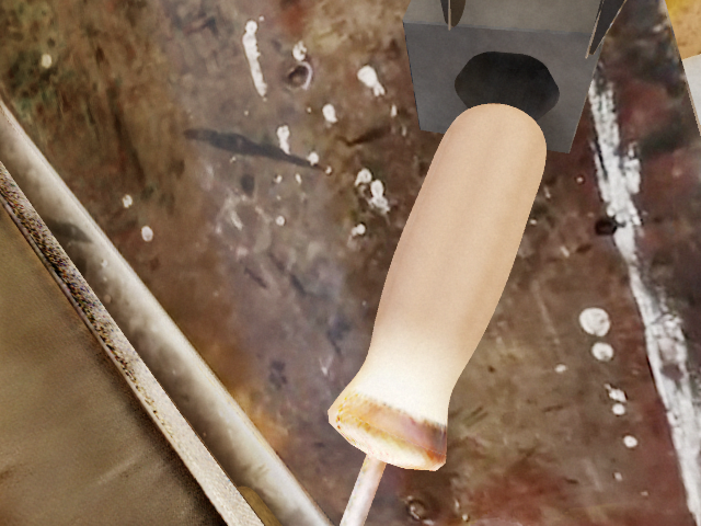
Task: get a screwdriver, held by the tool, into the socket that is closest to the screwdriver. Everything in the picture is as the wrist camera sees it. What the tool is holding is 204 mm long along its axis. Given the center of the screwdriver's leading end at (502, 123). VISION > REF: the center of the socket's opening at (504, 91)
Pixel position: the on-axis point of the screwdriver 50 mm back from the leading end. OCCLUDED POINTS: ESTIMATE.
(449, 267)

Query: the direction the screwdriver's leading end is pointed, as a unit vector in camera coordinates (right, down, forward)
[0.38, -0.89, 0.25]

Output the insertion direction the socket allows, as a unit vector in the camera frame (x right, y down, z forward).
[0.36, -0.89, 0.29]

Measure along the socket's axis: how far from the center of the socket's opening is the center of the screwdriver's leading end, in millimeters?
13.7 mm

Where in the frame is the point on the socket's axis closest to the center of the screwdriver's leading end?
(493, 125)

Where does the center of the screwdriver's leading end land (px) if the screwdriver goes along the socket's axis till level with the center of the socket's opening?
(513, 89)

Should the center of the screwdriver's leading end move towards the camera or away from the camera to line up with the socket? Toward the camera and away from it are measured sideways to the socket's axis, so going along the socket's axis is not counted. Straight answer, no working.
away

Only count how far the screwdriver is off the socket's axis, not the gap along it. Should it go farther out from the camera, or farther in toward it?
Farther out from the camera, 1.6 mm.

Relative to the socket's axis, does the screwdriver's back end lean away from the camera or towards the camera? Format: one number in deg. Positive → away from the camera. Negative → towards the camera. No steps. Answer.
2
